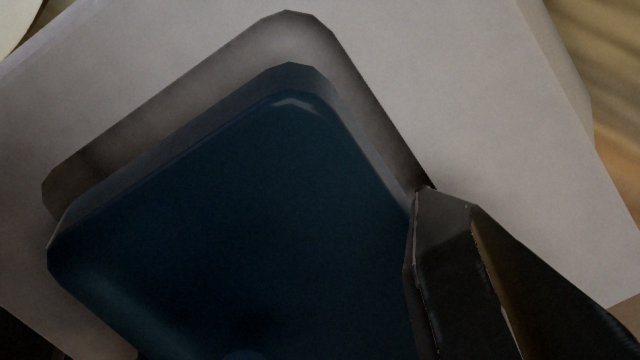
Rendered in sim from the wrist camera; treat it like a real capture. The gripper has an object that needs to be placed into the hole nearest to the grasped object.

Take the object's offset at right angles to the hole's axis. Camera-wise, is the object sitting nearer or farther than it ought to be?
farther
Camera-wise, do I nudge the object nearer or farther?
nearer
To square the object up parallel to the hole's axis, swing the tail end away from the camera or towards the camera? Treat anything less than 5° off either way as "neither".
neither
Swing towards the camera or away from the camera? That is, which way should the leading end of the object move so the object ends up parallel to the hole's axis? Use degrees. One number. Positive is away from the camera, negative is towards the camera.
-1
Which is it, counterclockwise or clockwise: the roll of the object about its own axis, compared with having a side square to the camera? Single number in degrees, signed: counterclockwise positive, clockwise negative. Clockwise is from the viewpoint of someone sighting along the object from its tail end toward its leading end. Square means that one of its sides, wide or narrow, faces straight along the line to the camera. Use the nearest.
+35
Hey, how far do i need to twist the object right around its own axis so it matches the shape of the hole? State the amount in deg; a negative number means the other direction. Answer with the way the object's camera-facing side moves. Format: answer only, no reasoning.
-1
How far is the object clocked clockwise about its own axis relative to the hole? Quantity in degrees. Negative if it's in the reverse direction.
+1
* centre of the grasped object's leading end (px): (291, 271)
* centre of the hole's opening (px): (290, 246)
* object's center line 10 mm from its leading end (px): (292, 314)
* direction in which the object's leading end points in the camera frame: [-0.05, -0.51, 0.86]
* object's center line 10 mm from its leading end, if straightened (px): (292, 315)
